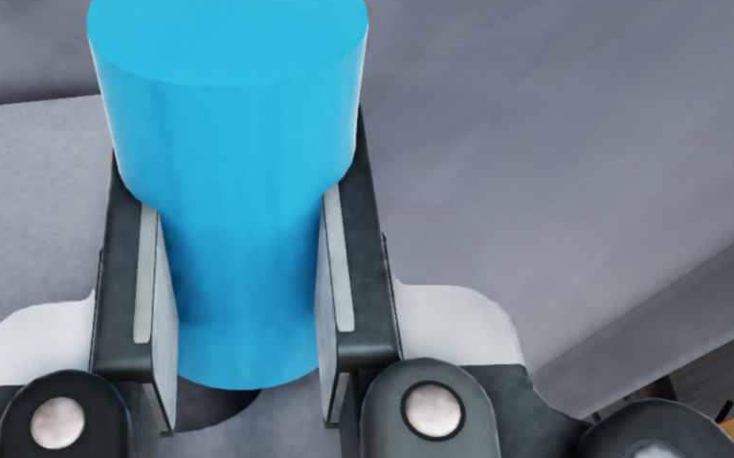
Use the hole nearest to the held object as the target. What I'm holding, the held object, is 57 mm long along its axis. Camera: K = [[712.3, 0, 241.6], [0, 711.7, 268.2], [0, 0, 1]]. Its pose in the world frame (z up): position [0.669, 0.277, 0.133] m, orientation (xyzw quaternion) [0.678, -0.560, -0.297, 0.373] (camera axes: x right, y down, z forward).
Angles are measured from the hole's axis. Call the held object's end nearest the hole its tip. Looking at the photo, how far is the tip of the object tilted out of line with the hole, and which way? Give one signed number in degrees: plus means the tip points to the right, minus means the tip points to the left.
-2°

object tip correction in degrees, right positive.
2

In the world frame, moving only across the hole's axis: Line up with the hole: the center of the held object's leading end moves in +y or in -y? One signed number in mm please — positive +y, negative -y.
12

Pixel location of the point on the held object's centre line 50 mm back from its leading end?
[242, 72]

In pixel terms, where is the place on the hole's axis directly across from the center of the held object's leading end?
[171, 333]

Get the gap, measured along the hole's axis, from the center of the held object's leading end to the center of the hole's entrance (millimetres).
12 mm

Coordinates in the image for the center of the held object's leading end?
[245, 324]

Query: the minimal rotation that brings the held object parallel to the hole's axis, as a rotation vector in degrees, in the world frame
[1, -4, 1]

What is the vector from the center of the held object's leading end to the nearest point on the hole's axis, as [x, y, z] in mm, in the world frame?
[-2.8, 11.8, 1.4]

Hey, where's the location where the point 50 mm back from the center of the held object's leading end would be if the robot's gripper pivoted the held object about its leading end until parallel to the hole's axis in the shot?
[231, 96]

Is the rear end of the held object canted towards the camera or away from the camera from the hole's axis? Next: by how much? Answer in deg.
Away, 4 deg

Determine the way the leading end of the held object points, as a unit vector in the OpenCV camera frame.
[0.01, 0.61, 0.79]

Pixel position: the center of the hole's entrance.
[179, 365]
